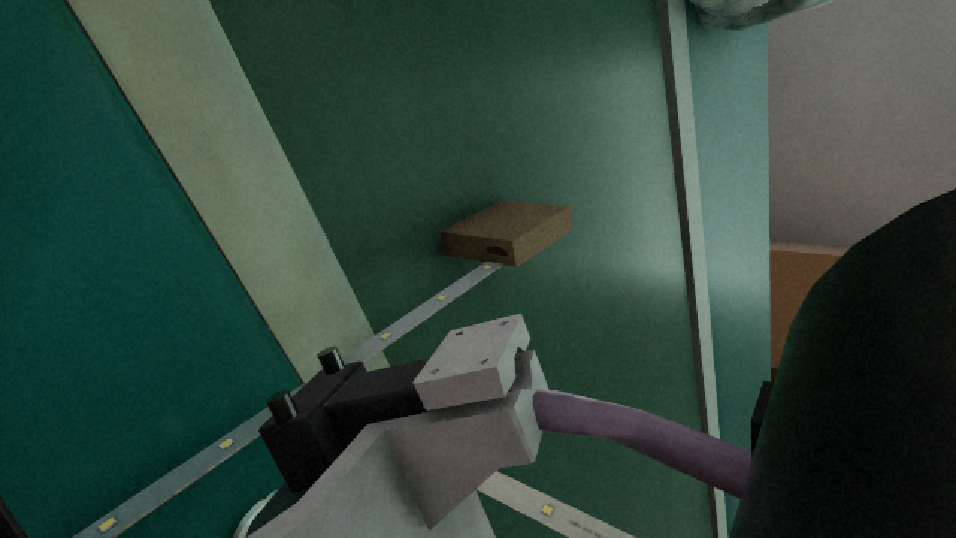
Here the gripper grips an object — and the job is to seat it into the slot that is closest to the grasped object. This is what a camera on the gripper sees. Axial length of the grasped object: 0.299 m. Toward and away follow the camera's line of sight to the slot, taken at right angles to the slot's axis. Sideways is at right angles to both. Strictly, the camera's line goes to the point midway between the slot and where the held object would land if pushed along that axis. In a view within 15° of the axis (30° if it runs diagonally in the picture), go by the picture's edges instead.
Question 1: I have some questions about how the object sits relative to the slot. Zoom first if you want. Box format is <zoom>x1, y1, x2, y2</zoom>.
<zoom>400, 200, 550, 350</zoom>
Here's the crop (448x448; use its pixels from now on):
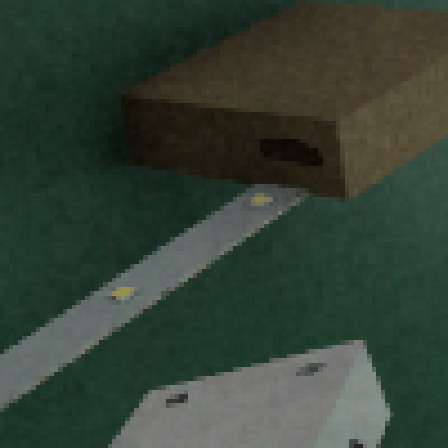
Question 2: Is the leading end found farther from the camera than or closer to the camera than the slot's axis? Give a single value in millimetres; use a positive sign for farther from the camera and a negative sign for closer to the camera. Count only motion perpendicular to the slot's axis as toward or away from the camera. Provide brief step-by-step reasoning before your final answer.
Leading end at [284, 188], slot at [289, 150]
Gap along the axis ≈ 0.2 mm
Pushed straight in, it lands at [285, 188]
Its miss has a component of 23.5 px farther from the camera
Scale that way ≈ 4.41 px/mm
Offset = 23.5 / 4.41 = 5.3 mm
Answer: 5.3
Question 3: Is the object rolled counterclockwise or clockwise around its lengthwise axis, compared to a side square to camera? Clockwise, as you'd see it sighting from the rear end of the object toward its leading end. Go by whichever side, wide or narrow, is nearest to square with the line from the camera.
clockwise
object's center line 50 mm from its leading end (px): [71, 319]
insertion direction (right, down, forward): [0.62, -0.39, 0.69]
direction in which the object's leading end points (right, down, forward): [0.62, -0.38, 0.68]
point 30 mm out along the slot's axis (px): [168, 223]
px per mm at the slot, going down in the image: 6.2
